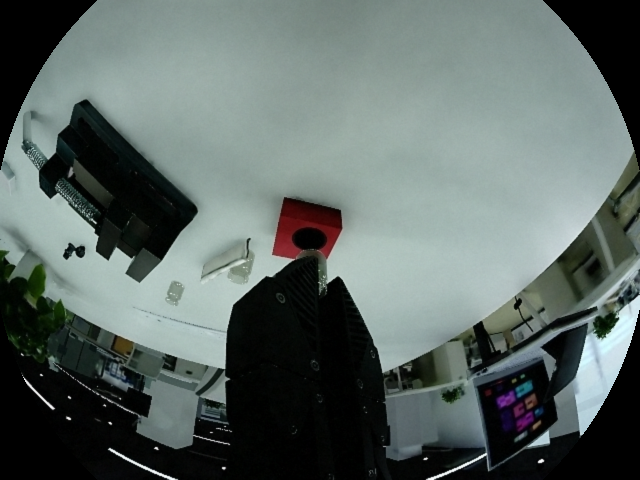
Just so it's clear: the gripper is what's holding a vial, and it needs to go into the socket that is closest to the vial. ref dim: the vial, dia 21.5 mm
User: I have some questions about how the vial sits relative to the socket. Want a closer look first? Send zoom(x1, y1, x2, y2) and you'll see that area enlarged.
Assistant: zoom(260, 210, 360, 310)
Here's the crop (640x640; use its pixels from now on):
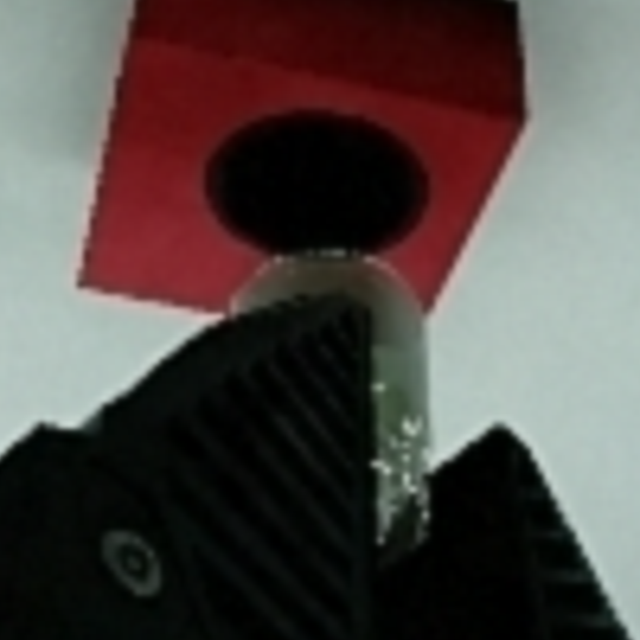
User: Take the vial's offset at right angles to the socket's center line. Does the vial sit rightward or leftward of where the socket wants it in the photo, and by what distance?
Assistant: Rightward, 2 mm
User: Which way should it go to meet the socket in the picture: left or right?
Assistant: Left
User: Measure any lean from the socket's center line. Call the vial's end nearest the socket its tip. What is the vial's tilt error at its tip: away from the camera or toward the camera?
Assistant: The tip is off by 14° away from the camera.
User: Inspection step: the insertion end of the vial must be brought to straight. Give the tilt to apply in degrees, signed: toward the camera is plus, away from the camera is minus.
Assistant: 14°
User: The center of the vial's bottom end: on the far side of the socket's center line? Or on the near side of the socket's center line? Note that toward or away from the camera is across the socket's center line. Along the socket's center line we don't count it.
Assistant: Far side
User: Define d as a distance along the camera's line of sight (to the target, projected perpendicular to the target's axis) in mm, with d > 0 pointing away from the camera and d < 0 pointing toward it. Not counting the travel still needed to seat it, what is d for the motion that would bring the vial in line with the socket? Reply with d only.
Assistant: -3
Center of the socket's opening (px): [316, 191]
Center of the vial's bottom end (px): [327, 329]
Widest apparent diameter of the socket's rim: 196 px
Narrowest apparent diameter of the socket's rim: 133 px
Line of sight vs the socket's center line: 47 deg
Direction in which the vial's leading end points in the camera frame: [-0.01, -0.55, 0.84]
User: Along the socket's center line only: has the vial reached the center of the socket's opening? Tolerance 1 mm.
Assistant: No
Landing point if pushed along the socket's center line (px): [333, 212]
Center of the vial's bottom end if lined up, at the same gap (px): [308, 309]
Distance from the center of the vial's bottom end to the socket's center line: 4 mm
